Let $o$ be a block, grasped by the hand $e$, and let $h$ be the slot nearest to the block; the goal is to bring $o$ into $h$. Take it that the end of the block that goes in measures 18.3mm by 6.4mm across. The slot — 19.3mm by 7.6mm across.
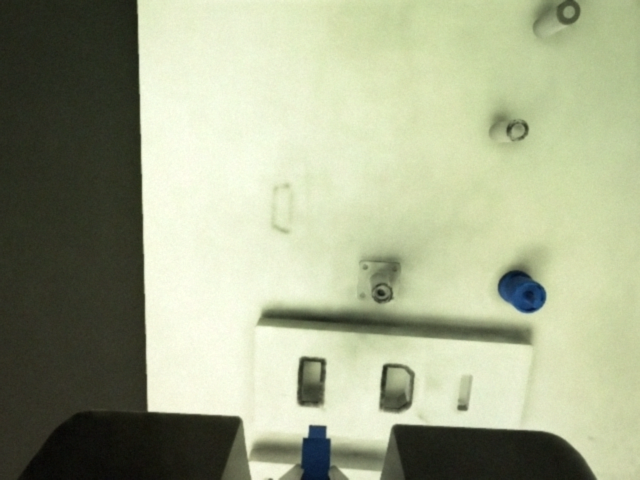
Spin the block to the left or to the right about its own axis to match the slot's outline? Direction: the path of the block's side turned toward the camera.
right
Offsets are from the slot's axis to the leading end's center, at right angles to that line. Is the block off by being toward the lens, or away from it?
Away from the lens, 9.4 mm.
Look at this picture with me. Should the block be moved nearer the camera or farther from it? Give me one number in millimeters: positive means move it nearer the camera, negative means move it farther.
+9.4 mm
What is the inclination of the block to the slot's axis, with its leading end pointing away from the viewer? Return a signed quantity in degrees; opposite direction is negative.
7
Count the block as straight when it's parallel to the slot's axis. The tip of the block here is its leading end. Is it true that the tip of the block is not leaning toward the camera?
Yes
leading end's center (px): [317, 449]
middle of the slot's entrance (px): [311, 382]
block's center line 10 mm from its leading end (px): [316, 465]
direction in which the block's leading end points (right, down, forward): [0.03, -0.09, 1.00]
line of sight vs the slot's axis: 30°
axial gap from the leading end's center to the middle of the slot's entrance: 29.7 mm
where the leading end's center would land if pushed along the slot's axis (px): [320, 402]
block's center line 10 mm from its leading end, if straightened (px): [316, 468]
